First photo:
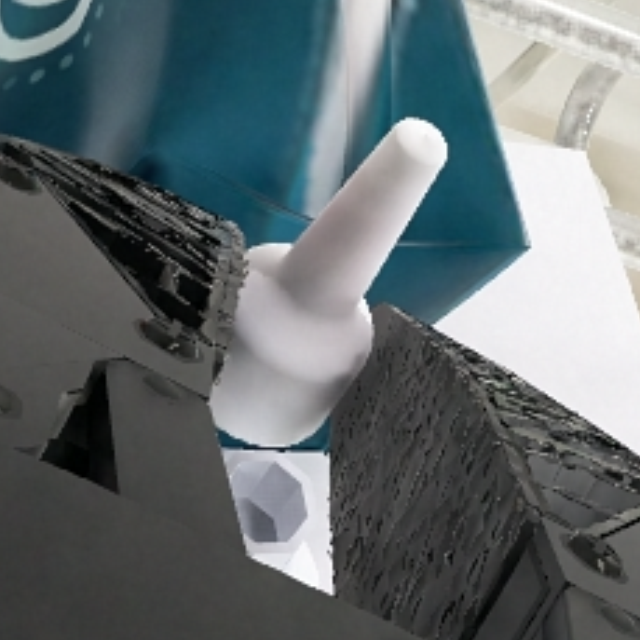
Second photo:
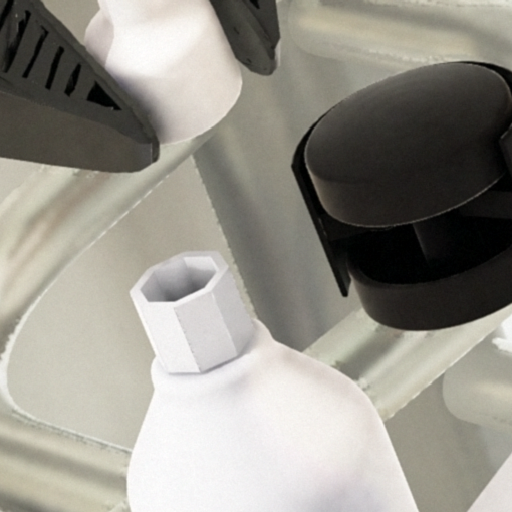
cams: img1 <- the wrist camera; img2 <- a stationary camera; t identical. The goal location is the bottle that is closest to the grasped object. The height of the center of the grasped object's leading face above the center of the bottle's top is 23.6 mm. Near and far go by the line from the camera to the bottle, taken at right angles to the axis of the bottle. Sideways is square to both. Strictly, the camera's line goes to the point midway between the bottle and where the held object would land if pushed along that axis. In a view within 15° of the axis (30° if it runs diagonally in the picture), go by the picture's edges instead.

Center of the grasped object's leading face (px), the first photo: [249, 379]
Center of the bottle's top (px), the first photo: [265, 501]
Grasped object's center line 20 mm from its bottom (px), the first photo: [326, 272]
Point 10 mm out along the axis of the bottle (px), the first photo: [290, 466]
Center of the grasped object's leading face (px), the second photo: [177, 102]
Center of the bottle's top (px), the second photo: [178, 279]
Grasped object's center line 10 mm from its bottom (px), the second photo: [155, 48]
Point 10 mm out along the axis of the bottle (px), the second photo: [154, 220]
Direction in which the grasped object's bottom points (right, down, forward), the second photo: [0.29, 0.69, 0.66]
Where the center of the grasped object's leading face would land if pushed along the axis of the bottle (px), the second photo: [234, 241]
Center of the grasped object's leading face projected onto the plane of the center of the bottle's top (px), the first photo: [192, 469]
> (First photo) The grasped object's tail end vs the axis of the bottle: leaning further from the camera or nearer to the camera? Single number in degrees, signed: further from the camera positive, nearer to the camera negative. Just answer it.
10.4
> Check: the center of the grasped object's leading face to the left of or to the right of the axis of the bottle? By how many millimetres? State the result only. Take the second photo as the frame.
9.3 mm right
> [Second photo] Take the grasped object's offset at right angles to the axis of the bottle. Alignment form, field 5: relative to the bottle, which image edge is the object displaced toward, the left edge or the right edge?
Right edge
